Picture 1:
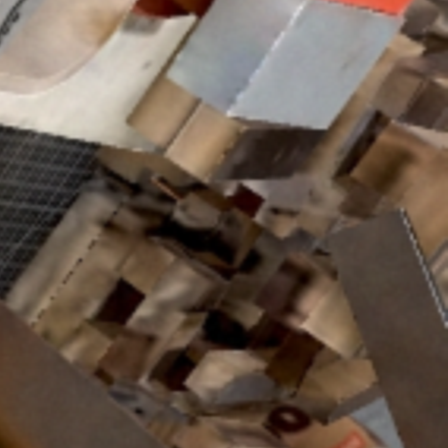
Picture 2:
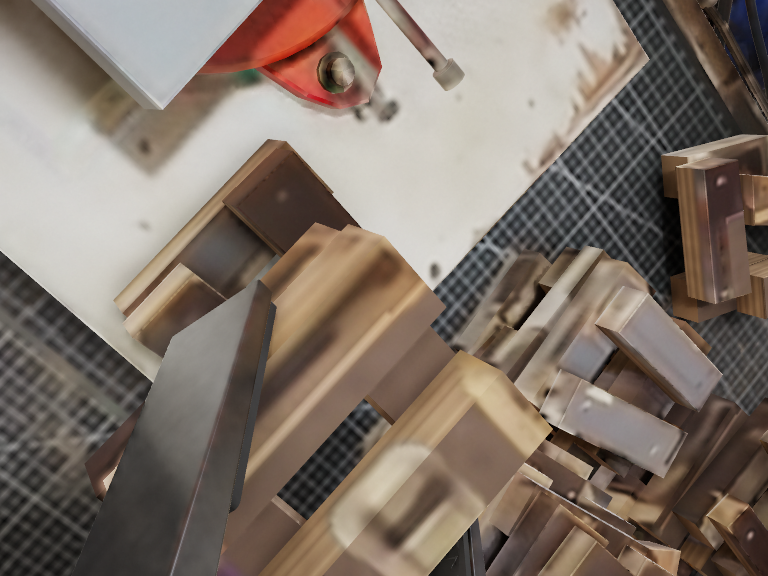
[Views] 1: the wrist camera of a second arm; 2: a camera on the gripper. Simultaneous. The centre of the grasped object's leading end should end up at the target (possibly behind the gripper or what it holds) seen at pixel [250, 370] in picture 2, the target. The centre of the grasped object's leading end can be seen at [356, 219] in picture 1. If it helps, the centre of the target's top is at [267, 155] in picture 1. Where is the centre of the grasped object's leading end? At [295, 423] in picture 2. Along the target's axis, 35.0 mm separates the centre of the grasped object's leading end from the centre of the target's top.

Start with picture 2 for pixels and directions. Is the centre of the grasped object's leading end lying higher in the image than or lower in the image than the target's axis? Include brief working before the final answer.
Leading end at [295, 423], target at [250, 370]
Gap along the axis ≈ 35.0 mm
Pushed straight on, it lands at [251, 380]
Its miss has a component of 9.2 px down in the image
Scale that way ≈ 3.66 px/mm
Offset = 9.2 / 3.66 = 2.5 mm
So: lower
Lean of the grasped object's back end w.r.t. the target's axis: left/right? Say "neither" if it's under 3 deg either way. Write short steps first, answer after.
Leading end at [295, 423]
30 mm back along its center line: [347, 473]
If it were straight, that would be at [345, 472]
The difference has a component of 2.3 px right
At about 4.78 px/mm, that's 2.3 / 4.78 = 0.5 mm
Its back end leans asin(0.5 / 30) = 1° that way, so its leading end points left
So: neither
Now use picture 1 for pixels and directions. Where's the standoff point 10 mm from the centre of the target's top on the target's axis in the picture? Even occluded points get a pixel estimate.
[292, 172]
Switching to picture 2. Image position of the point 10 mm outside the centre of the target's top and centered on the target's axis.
[262, 381]
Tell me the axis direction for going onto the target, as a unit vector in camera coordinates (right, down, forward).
[-0.42, -0.19, 0.89]
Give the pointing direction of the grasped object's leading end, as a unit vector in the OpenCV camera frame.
[-0.43, -0.20, 0.88]
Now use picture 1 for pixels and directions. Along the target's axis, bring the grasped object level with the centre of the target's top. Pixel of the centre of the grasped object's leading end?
[267, 160]
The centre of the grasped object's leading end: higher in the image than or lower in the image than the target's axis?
lower
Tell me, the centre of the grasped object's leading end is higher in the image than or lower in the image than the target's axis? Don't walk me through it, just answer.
lower
